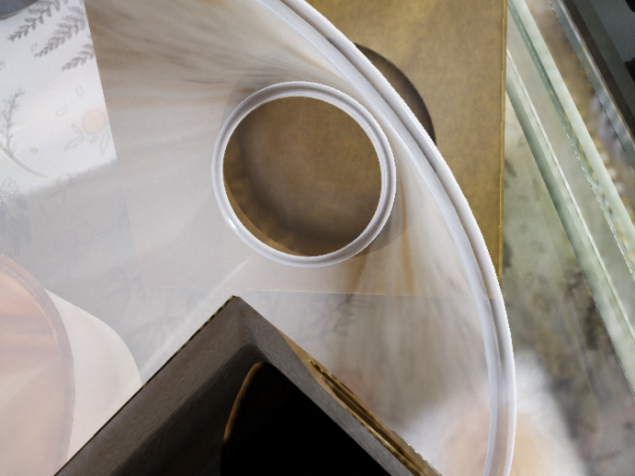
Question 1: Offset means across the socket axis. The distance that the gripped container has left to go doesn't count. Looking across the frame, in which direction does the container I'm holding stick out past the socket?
To the left.
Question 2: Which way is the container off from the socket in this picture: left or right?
left
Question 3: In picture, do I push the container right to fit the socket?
Yes
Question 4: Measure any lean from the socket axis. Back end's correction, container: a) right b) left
b
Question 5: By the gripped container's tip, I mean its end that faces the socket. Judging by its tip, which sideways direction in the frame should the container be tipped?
Right
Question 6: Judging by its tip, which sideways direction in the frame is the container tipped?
Left
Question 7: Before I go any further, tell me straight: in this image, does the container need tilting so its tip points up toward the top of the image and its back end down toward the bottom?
Yes
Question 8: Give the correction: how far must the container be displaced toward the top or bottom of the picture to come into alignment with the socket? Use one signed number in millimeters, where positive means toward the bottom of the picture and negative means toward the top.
-5.4 mm
